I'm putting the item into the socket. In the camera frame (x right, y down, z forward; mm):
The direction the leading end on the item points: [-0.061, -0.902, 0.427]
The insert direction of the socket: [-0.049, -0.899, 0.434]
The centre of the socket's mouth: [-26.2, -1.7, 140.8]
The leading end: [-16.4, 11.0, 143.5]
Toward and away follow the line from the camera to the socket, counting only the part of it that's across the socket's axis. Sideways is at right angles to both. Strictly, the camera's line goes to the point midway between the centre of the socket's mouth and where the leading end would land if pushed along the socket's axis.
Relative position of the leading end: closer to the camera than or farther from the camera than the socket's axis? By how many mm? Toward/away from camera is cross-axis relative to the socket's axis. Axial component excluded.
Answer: farther, 6.6 mm
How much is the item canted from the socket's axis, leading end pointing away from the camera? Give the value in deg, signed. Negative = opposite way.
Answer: -0.3
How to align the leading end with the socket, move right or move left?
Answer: left
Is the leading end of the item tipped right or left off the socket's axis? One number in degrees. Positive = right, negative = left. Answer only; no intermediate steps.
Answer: -0.7
